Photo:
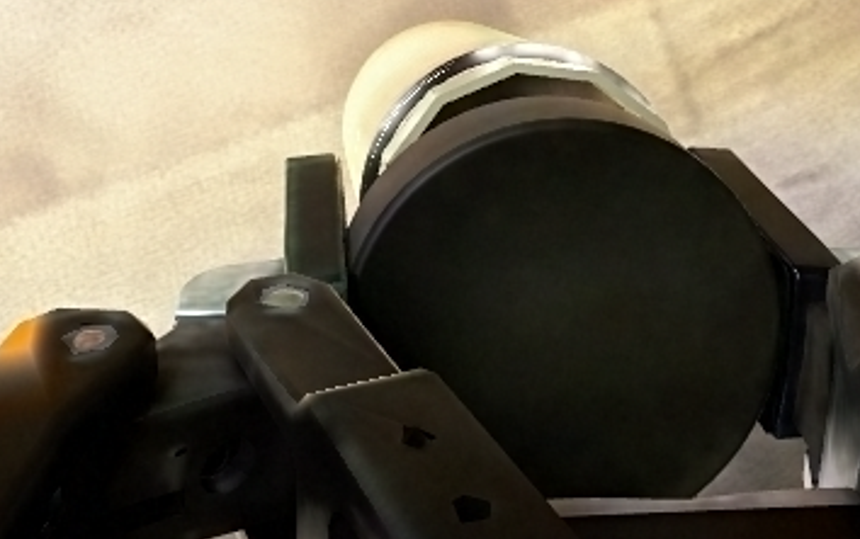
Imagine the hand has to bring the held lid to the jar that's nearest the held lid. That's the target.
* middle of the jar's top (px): (537, 222)
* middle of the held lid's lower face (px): (539, 297)
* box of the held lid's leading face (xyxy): [332, 94, 742, 491]
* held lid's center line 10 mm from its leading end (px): (558, 330)
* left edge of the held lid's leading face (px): (331, 301)
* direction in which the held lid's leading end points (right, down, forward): [-0.05, -0.13, 0.99]
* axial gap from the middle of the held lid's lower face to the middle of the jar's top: 18.3 mm
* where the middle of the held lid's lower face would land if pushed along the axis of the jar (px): (514, 258)
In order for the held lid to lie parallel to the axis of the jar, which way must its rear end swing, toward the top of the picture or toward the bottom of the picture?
up
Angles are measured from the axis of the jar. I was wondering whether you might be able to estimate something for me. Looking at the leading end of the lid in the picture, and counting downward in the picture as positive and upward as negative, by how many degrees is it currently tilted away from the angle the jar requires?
-5°
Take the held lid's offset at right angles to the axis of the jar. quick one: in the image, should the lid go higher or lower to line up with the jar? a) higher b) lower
a
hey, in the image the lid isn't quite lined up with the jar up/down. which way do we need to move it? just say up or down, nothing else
up
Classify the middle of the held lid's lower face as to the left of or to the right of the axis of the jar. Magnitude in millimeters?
left, 3.1 mm
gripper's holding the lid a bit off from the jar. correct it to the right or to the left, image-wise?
to the right
